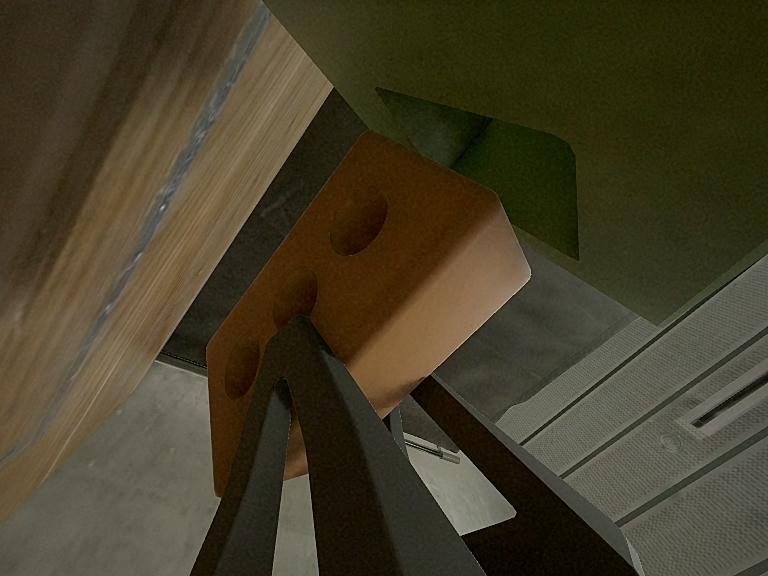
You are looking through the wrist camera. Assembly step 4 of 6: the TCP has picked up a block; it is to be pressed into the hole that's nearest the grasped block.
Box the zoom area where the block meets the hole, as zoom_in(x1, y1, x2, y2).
zoom_in(260, 0, 730, 470)
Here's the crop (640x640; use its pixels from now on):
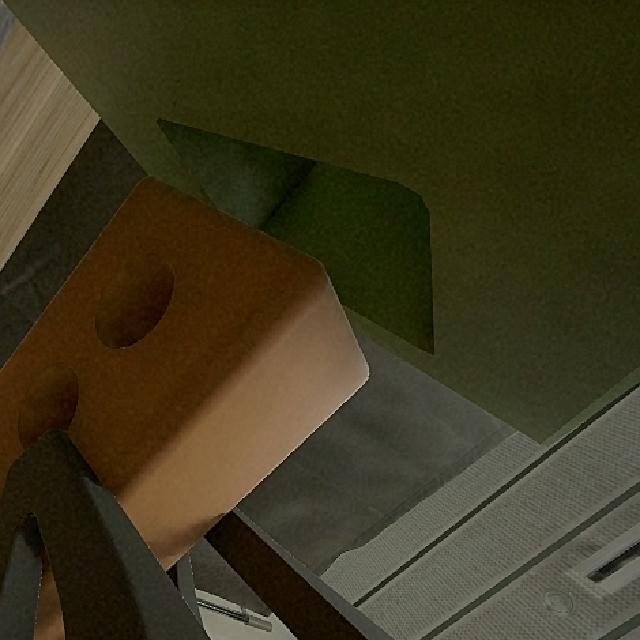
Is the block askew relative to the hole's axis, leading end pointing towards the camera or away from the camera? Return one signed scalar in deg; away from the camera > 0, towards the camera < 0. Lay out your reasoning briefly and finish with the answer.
Leading end at (259, 266)
50 mm back along its center line: (116, 428)
If it were straight, that would be at (119, 430)
The difference has a component of 0.3 px towards the camera
At about 1.6 px/mm, that's 0.3 / 1.6 = 0.2 mm
Its rear end leans asin(0.2 / 50) = 0° that way
=> 0
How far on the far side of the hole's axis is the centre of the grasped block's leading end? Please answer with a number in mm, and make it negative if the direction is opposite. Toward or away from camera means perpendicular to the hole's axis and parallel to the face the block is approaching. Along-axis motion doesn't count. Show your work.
Leading end at (259, 266), hole at (290, 234)
Gap along the axis ≈ 7.7 mm
Pushed straight in, it lands at (284, 237)
Its miss has a component of 6.0 px away from the camera
Scale that way ≈ 1.57 px/mm
Offset = 6.0 / 1.57 = 3.8 mm
=> +3.8
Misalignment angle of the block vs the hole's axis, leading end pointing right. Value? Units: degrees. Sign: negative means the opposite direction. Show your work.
Leading end at (259, 266)
50 mm back along its center line: (116, 428)
If it were straight, that would be at (119, 430)
The difference has a component of 2.5 px left
At about 4.02 px/mm, that's 2.5 / 4.02 = 0.6 mm
Its rear end leans asin(0.6 / 50) = 1° that way, so its leading end points right
=> +1
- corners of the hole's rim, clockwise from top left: (151, 116), (428, 190), (434, 357), (245, 248)
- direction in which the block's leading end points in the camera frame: [0.65, -0.73, -0.22]
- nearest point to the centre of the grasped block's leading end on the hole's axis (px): (263, 265)
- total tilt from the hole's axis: 1°
